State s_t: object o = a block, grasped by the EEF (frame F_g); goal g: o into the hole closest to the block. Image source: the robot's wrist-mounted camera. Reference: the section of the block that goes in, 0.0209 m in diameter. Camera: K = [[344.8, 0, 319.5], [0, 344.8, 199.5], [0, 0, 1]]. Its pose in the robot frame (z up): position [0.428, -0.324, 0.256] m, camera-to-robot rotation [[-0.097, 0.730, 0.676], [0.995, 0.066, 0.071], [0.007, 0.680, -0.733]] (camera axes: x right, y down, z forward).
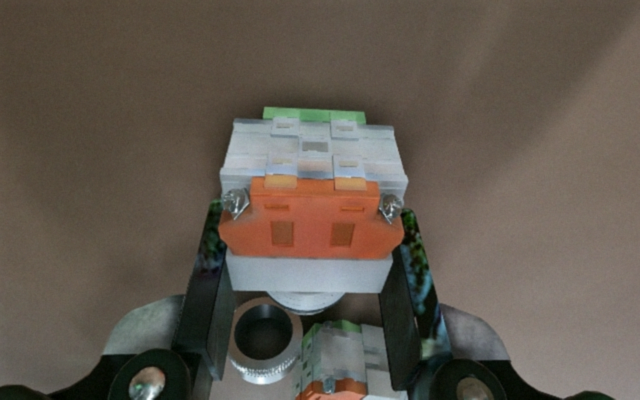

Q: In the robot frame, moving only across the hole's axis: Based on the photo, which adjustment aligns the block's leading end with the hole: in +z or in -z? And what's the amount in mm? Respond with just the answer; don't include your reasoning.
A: +z, 2 mm
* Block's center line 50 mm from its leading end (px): [313, 164]
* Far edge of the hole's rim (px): [264, 304]
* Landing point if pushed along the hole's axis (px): [302, 326]
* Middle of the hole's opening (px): [263, 330]
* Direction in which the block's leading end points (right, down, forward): [-0.07, 0.69, 0.72]
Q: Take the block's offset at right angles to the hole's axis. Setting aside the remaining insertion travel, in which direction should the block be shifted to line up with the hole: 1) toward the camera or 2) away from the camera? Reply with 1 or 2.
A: 1
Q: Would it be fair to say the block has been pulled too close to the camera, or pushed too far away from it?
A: pushed
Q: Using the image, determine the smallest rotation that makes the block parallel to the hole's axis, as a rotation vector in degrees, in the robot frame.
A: [0, -4, 0]
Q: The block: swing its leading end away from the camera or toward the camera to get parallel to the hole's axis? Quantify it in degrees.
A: Toward, 3.6°
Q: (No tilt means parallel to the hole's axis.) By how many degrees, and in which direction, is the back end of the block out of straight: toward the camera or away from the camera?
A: 3.6°, toward the camera
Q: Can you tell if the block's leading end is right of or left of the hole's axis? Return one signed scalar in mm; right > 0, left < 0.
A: 14
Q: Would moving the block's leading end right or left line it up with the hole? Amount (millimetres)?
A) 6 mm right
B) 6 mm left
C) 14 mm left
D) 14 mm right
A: C
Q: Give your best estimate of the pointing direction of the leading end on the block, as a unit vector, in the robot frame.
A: [1.00, 0.03, -0.06]
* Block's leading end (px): [305, 284]
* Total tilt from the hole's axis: 3.6°
